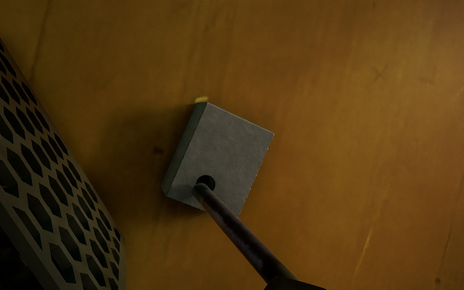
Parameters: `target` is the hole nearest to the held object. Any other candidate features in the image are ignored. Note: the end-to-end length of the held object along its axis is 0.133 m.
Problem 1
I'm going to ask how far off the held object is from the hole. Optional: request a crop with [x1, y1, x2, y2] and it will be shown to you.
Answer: [140, 150, 240, 250]
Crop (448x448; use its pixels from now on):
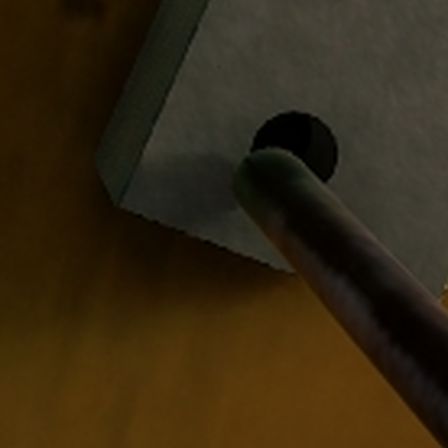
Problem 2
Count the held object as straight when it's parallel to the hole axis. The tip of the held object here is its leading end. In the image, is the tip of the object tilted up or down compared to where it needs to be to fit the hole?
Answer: up
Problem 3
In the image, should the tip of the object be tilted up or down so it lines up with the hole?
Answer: down
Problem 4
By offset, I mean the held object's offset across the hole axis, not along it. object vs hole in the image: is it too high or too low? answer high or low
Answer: low
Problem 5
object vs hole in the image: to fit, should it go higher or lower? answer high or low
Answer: high
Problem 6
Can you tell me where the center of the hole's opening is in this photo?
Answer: (294, 154)
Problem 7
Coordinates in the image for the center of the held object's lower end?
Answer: (263, 176)
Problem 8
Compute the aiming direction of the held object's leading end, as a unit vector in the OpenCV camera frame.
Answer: [-0.39, -0.26, 0.88]
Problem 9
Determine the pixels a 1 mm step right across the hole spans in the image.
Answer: 8.0
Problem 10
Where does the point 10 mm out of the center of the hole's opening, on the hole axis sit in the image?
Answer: (311, 169)
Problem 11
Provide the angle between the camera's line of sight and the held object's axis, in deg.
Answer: 28°
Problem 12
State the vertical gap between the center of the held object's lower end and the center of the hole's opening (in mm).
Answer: 3.8 mm
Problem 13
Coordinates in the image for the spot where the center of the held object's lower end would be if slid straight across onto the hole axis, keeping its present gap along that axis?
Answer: (300, 159)
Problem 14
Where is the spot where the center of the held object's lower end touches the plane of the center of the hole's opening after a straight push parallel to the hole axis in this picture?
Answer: (257, 170)
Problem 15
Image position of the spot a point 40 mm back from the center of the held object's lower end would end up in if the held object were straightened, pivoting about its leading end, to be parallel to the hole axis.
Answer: (334, 253)
